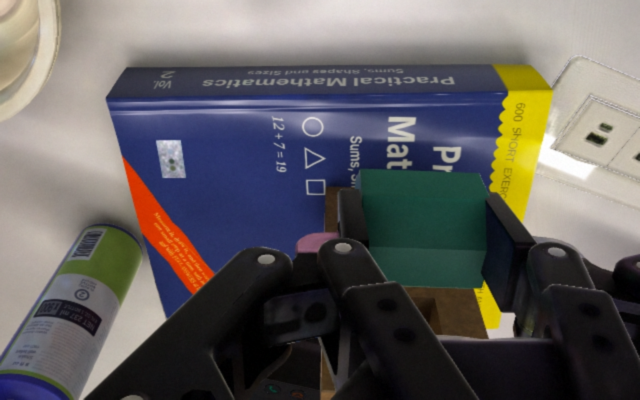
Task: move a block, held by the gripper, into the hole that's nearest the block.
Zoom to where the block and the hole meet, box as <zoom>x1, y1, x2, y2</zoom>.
<zoom>220, 60, 560, 400</zoom>
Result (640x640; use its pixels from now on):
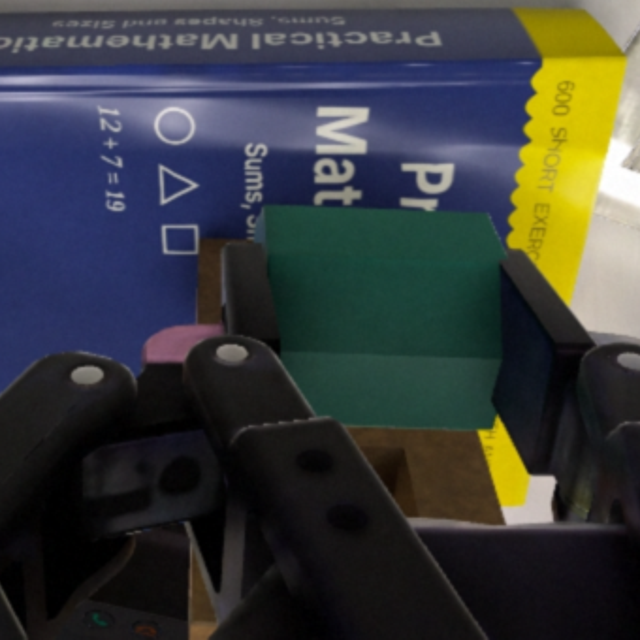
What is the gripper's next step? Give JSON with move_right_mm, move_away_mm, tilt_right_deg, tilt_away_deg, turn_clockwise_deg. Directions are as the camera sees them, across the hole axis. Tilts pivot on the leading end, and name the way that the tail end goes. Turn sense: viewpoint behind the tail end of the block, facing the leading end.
{"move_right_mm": -1.9, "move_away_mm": 9.4, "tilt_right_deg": -1, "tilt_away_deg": -1, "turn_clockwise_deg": 1}
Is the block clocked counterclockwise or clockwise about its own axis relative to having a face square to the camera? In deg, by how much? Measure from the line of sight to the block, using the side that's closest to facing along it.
14° counterclockwise
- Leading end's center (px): (353,397)
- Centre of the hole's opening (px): (324,510)
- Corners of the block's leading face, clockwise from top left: (247,362), (446,369), (467,436), (251,428)
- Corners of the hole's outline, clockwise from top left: (230,442), (404,447), (434,588), (233,582)
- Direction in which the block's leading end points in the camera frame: [-0.04, 0.82, 0.57]
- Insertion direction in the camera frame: [-0.02, 0.81, 0.59]
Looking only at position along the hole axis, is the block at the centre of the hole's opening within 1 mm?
No
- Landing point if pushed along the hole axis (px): (328,544)
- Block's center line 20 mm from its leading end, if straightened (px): (366,316)
